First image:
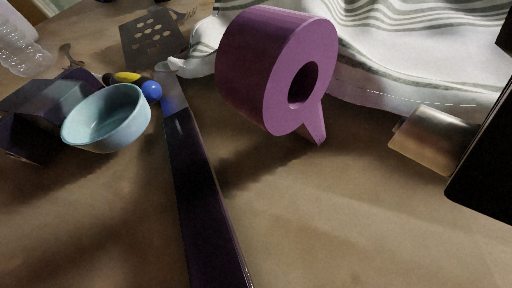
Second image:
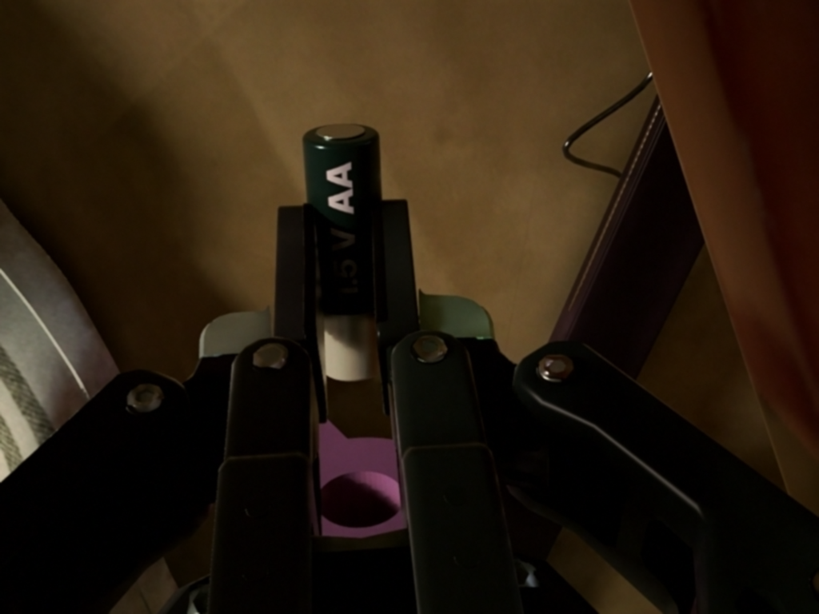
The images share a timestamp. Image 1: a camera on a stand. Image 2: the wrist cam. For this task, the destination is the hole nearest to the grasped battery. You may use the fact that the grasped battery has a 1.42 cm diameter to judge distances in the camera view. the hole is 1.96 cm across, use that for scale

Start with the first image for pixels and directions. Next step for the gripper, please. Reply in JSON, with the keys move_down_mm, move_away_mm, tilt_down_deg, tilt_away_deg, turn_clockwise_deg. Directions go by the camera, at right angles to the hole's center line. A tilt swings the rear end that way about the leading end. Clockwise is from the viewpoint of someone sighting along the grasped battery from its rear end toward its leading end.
{"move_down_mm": 1.4, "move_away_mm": 1.6, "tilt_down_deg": -1, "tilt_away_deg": -1, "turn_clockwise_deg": 0}
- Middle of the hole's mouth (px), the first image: (303, 86)
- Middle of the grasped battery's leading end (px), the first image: (397, 123)
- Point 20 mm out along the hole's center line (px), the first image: (349, 107)
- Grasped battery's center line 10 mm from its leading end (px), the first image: (436, 141)
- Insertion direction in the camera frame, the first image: [-0.68, -0.52, 0.52]
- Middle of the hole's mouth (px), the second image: (360, 498)
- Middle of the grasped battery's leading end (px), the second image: (354, 370)
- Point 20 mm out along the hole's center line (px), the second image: (356, 424)
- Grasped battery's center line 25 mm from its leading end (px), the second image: (347, 258)
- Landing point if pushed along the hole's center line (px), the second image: (362, 504)
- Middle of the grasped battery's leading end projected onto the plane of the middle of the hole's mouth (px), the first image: (303, 82)
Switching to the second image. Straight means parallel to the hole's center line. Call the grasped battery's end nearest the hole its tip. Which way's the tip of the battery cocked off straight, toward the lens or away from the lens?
Toward
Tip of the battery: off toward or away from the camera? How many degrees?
Toward, 1.6°
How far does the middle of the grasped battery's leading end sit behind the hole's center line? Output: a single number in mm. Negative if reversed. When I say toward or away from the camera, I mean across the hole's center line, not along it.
-2.1
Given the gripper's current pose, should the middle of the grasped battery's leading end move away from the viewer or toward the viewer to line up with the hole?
Away
